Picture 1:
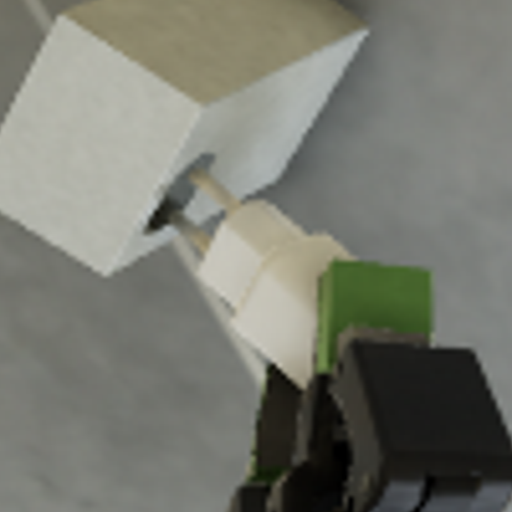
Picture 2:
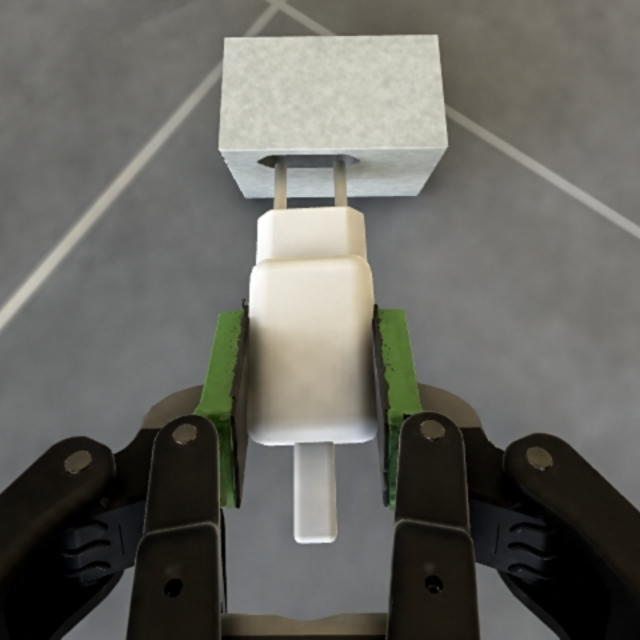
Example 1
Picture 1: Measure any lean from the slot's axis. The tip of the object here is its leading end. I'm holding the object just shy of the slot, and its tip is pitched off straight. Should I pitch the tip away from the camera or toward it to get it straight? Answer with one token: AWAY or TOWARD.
TOWARD

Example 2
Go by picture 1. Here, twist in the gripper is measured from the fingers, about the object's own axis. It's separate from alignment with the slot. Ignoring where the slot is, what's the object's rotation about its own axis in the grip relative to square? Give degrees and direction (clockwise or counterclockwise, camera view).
3° counterclockwise

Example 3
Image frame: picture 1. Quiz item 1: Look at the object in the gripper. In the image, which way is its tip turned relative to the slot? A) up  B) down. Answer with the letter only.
A

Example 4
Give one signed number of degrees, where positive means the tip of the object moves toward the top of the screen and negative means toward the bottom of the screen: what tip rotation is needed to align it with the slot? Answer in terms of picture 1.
-8

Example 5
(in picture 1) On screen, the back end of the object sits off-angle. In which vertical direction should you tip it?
Up
